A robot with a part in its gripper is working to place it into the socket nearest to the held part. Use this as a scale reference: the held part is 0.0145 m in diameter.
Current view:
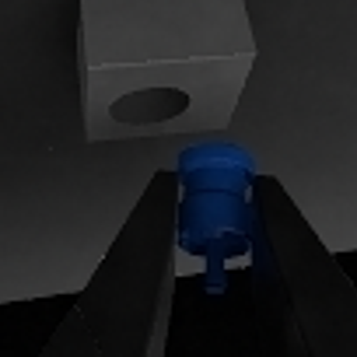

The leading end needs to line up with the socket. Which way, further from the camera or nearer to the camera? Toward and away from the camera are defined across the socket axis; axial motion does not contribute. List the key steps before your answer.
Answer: Leading end at (214, 161), socket at (149, 106)
Gap along the axis ≈ 14.4 mm
Pushed straight in, it lands at (200, 89)
Its miss has a component of 8.3 px nearer to the camera
Scale that way ≈ 2.18 px/mm
Offset = 8.3 / 2.18 = 3.8 mm
Answer: Further
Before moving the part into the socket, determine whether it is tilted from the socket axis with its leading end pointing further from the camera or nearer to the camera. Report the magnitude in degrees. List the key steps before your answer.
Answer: If it were straight, the part would be seen about 70° from end-on
It's seen about 63° from end-on
Its tail end leans 70 - 63 = 7° nearer to the camera, so its leading end points further from the camera
Answer: Further, 7 deg
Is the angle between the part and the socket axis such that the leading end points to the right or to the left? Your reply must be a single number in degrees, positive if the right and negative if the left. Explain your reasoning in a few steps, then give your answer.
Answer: Leading end at (214, 161)
20 mm back along its center line: (214, 275)
If it were straight, that would be at (238, 278)
The difference has a component of 23.0 px to the left
At about 6.08 px/mm, that's 23.0 / 6.08 = 3.8 mm
Its tail end leans asin(3.8 / 20) = 11° that way, so its leading end points to the right
Answer: +11
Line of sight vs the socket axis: 65 deg
